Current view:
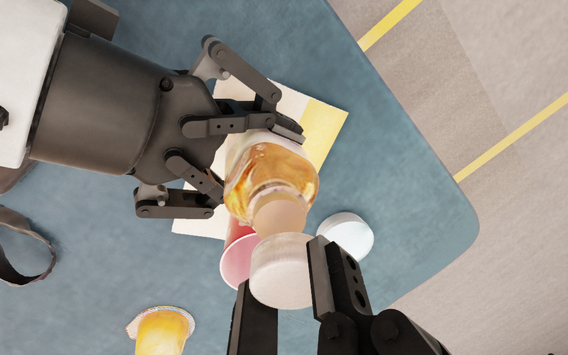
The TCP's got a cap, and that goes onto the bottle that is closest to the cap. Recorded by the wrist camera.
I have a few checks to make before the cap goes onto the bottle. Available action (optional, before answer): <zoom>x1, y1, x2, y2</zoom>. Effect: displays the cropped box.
<zoom>210, 180, 360, 330</zoom>
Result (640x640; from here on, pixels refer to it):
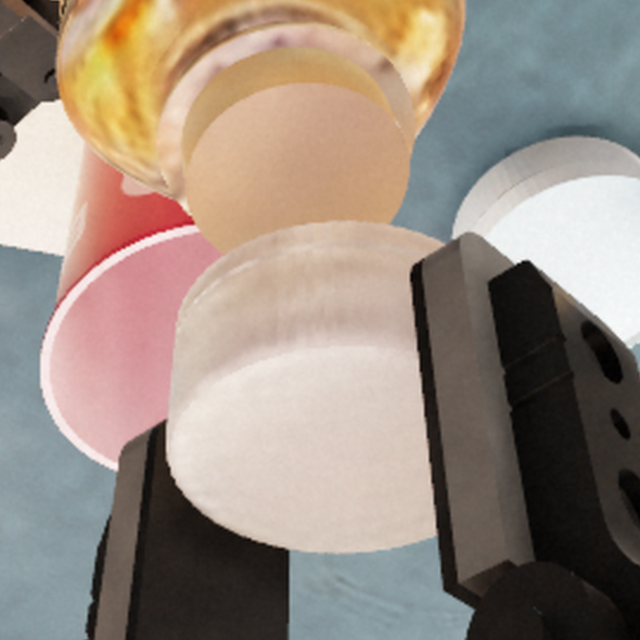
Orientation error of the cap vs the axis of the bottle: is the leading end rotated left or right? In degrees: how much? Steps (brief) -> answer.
Leading end at x=339, y=333
10 mm back along its center line: x=342, y=406
If it were straight, that would be at x=355, y=396
The difference has a component of 15.1 px left
At about 8.96 px/mm, that's 15.1 / 8.96 = 1.7 mm
Its tail end leans asin(1.7 / 10) = 10° that way, so its leading end points right
Answer: right, 10°
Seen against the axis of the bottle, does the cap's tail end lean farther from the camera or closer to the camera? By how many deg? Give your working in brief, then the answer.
Leading end at x=339, y=333
10 mm back along its center line: x=342, y=406
If it were straight, that would be at x=355, y=396
The difference has a component of 7.5 px farther from the camera
At about 6.43 px/mm, that's 7.5 / 6.43 = 1.2 mm
Its tail end leans asin(1.2 / 10) = 7° that way, so its leading end points closer to the camera
Answer: farther, 7°
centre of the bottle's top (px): x=300, y=181
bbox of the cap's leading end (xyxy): [176, 219, 503, 431]
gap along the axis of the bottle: 30.5 mm
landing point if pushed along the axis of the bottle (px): x=300, y=181
